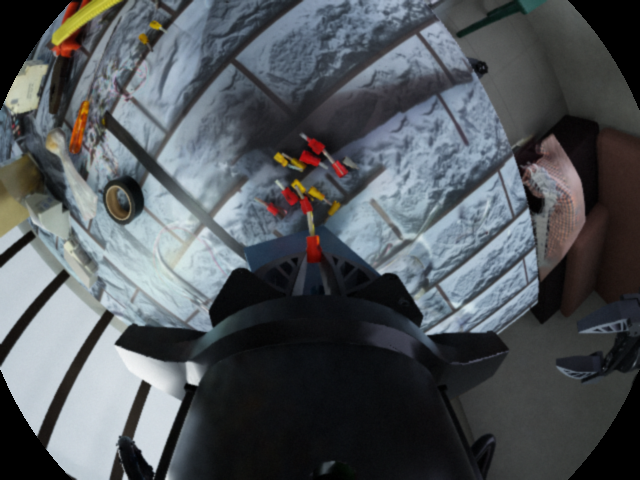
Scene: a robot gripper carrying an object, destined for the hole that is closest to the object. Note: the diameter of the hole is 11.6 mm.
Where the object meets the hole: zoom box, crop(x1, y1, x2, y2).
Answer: crop(250, 180, 390, 320)
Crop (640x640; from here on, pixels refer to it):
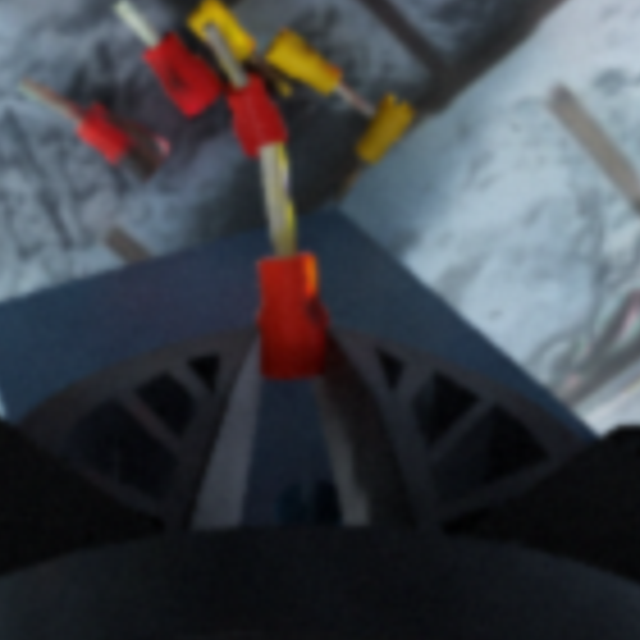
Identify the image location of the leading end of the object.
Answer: (297, 371)
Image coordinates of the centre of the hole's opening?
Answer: (311, 505)
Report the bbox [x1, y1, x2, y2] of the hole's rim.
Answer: [273, 480, 349, 531]
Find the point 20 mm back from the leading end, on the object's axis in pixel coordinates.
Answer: (284, 232)
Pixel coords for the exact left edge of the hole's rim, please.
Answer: (273, 509)
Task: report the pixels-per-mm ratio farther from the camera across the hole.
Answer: 4.3
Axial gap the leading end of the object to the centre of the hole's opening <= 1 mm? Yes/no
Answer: No
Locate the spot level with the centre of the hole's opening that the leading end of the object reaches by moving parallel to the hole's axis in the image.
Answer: (310, 493)
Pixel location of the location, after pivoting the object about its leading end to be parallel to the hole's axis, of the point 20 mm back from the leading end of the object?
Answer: (284, 248)
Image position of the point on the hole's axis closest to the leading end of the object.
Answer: (298, 383)
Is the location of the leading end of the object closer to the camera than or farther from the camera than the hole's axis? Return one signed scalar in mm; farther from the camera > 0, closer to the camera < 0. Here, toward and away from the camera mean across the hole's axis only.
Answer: 2.8
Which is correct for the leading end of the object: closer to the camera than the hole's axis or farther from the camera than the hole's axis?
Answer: Farther
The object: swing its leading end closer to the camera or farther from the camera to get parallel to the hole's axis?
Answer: Farther
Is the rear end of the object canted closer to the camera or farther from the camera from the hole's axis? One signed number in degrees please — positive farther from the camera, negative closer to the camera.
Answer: 24
